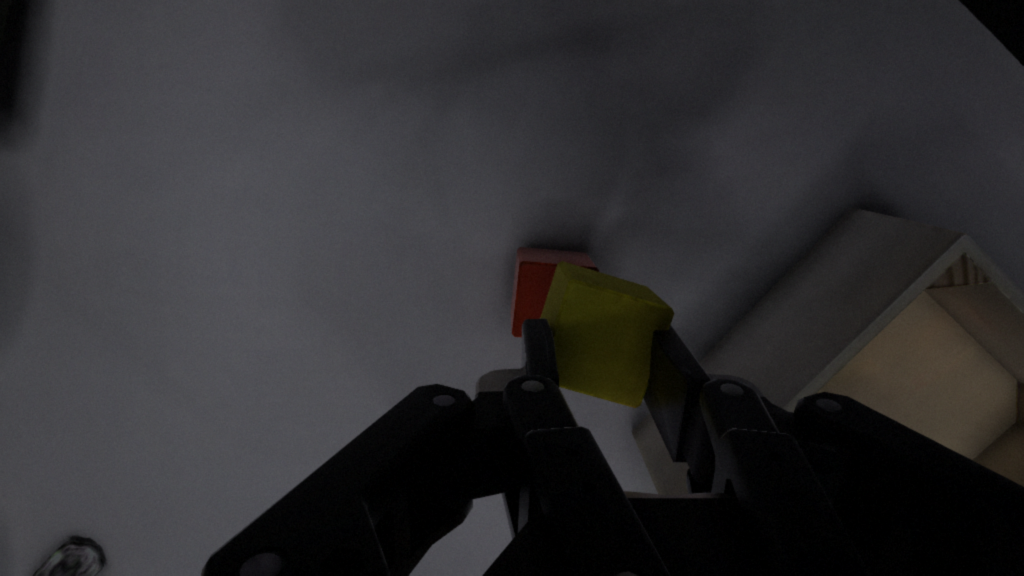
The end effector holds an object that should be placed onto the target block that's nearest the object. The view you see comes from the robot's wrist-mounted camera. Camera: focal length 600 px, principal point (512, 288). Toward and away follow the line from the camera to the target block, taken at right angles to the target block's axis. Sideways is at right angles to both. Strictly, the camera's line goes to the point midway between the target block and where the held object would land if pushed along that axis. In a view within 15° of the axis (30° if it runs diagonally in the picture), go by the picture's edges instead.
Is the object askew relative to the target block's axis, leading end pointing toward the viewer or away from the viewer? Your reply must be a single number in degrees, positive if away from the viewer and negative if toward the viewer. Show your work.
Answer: If it were straight, the object would be seen about 20° from end-on
It's seen about 18° from end-on
Its rear end leans 20 - 18 = 2° toward the viewer, so its leading end points away from the viewer
Answer: 2
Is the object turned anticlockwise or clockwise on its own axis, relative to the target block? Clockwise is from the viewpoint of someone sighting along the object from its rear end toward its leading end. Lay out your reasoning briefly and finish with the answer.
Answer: Across its leading end, its midline runs from (574, 361) to (604, 273)
Matched to the target block, that would run from (583, 362) to (595, 271)
So it's rolled about 12° clockwise
Answer: clockwise
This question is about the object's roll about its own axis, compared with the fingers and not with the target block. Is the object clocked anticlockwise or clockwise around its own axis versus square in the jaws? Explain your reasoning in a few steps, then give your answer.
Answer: Across its leading end, its midline runs from (574, 361) to (604, 273)
Square in the fingers, that would run from (586, 362) to (592, 271)
So it's rolled about 15° clockwise
Answer: clockwise
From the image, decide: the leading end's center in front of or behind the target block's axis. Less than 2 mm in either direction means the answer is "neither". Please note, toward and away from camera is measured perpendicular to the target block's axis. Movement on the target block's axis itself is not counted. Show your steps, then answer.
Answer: Leading end at (589, 317), target block at (555, 303)
Gap along the axis ≈ 31.2 mm
Pushed straight on, it lands at (576, 292)
Its miss has a component of 2.1 px toward the viewer
Scale that way ≈ 2.61 px/mm
Offset = 2.1 / 2.61 = 0.8 mm
Answer: neither
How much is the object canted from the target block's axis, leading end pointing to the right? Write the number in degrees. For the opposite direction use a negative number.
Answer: -1
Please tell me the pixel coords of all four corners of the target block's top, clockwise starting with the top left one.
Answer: (518, 260), (600, 267), (589, 344), (511, 337)
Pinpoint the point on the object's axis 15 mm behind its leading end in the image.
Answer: (597, 332)
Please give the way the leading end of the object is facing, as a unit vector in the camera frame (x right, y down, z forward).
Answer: [-0.03, -0.23, 0.97]
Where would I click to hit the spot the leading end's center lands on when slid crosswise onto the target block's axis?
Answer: (564, 330)
